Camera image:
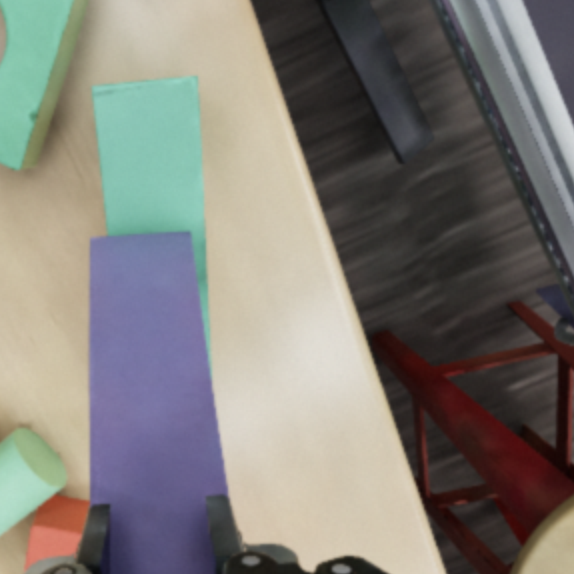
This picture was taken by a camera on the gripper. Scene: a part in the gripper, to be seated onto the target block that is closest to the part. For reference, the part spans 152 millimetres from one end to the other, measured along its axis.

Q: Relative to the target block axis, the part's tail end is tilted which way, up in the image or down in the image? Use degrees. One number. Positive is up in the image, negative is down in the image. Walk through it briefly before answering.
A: Leading end at [147, 333]
50 mm back along its center line: [145, 375]
If it were straight, that would be at [145, 375]
The difference has a component of 0.0 px up in the image
At about 2.89 px/mm, that's 0.0 / 2.89 = 0.0 mm
Its tail end leans asin(0.0 / 50) = 0° that way
Final answer: 0
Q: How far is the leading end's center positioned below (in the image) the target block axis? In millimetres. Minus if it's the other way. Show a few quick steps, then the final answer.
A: Leading end at [147, 333], target block at [161, 303]
Gap along the axis ≈ 2.1 mm
Pushed straight on, it lands at [148, 331]
Its miss has a component of 28.5 px down in the image
Scale that way ≈ 2.54 px/mm
Offset = 28.5 / 2.54 = 11.2 mm
Final answer: 11.2
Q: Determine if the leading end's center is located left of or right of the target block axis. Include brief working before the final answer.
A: Leading end at [147, 333], target block at [161, 303]
Gap along the axis ≈ 2.1 mm
Pushed straight on, it lands at [148, 331]
Its miss has a component of 14.2 px left
Scale that way ≈ 2.55 px/mm
Offset = 14.2 / 2.55 = 5.6 mm
Final answer: Left
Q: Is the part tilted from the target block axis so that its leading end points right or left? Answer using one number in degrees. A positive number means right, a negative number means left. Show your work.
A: Leading end at [147, 333]
50 mm back along its center line: [145, 375]
If it were straight, that would be at [145, 375]
The difference has a component of 0.0 px left
At about 3.03 px/mm, that's 0.0 / 3.03 = 0.0 mm
Its tail end leans asin(0.0 / 50) = 0° that way
Final answer: 0
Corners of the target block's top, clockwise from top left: [89, 84], [199, 75], [218, 473], [132, 479]
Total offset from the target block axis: 12.5 mm
